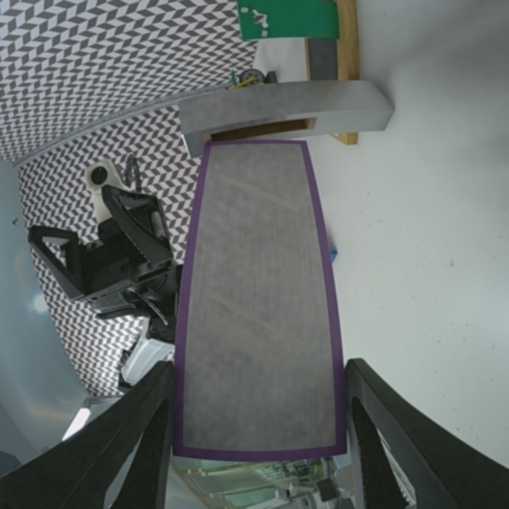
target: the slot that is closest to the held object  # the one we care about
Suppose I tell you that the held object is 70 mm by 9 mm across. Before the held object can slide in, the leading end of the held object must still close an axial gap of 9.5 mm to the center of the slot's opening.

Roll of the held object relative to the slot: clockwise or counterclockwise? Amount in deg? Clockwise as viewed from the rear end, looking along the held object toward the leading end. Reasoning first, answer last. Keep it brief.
Across its leading end, its midline runs from [205, 146] to [305, 145]
Matched to the slot, that would run from [206, 147] to [305, 144]
So it's rolled about 1° clockwise
=> Clockwise, 1°
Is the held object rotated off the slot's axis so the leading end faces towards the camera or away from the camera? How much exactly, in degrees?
Away, 13°
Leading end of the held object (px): [255, 144]
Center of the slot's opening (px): [261, 129]
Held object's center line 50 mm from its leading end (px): [256, 197]
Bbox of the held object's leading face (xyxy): [205, 140, 306, 151]
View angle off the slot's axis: 45°
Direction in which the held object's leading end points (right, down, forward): [-0.01, -0.88, 0.48]
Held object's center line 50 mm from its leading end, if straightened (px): [276, 203]
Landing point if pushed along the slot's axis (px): [252, 135]
